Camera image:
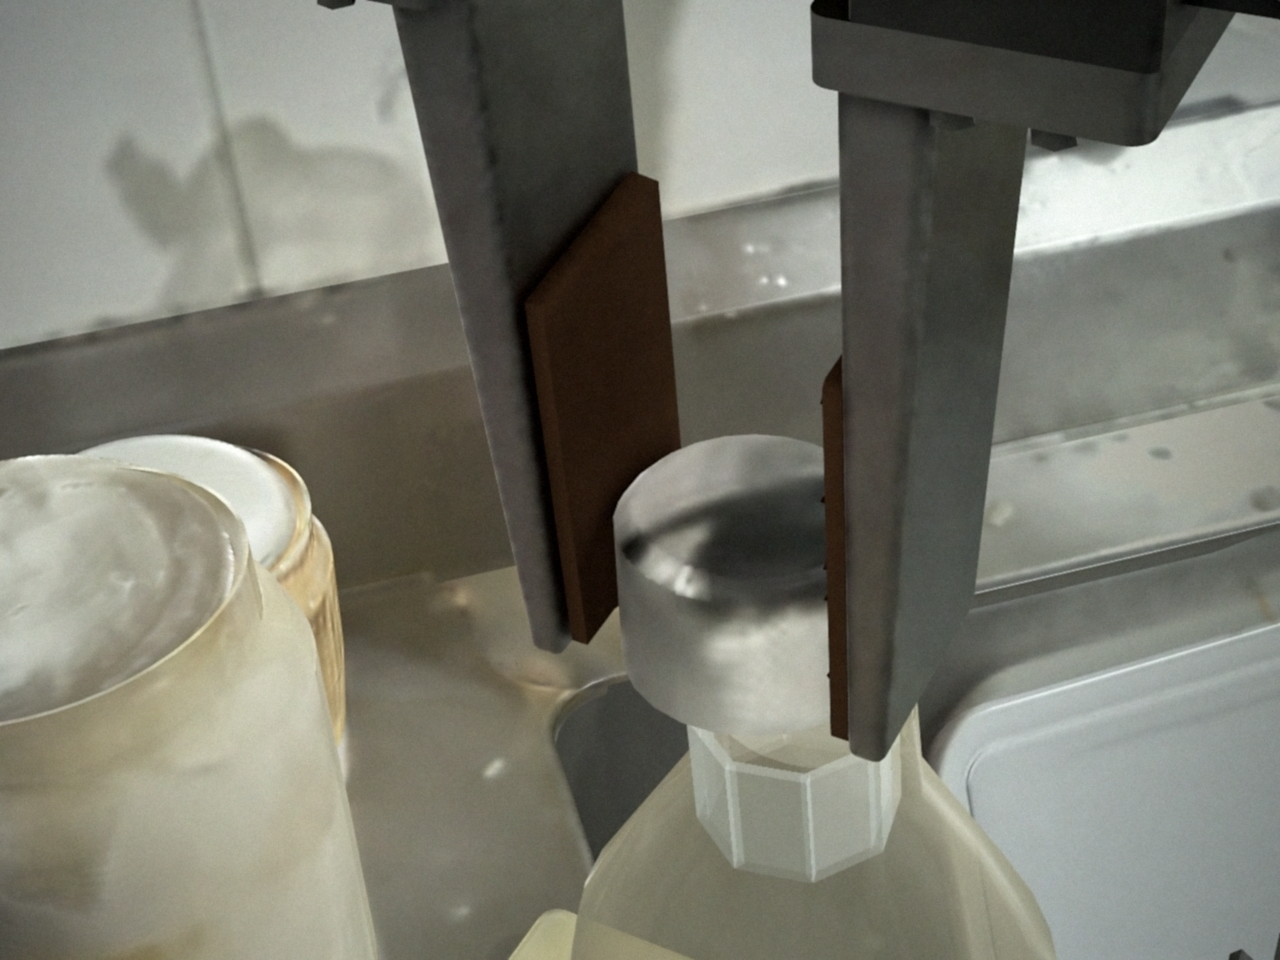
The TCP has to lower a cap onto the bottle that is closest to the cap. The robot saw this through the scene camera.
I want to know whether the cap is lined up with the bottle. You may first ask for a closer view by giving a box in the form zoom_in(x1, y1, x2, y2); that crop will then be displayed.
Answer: zoom_in(540, 440, 1060, 960)
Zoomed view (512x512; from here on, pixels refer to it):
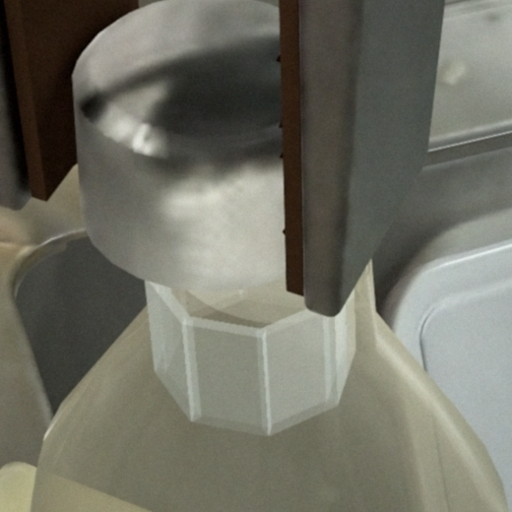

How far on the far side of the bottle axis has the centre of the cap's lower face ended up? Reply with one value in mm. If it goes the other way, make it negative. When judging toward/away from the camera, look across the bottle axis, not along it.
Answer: -0.3

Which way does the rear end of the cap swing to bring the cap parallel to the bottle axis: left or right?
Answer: left
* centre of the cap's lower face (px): [210, 202]
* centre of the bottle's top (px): [249, 263]
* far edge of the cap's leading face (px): [206, 121]
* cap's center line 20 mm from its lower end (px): [208, 62]
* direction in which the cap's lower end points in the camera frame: [0.04, 0.81, 0.58]
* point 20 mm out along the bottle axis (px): [242, 131]
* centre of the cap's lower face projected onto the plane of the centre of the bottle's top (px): [214, 266]
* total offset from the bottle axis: 4.2 mm
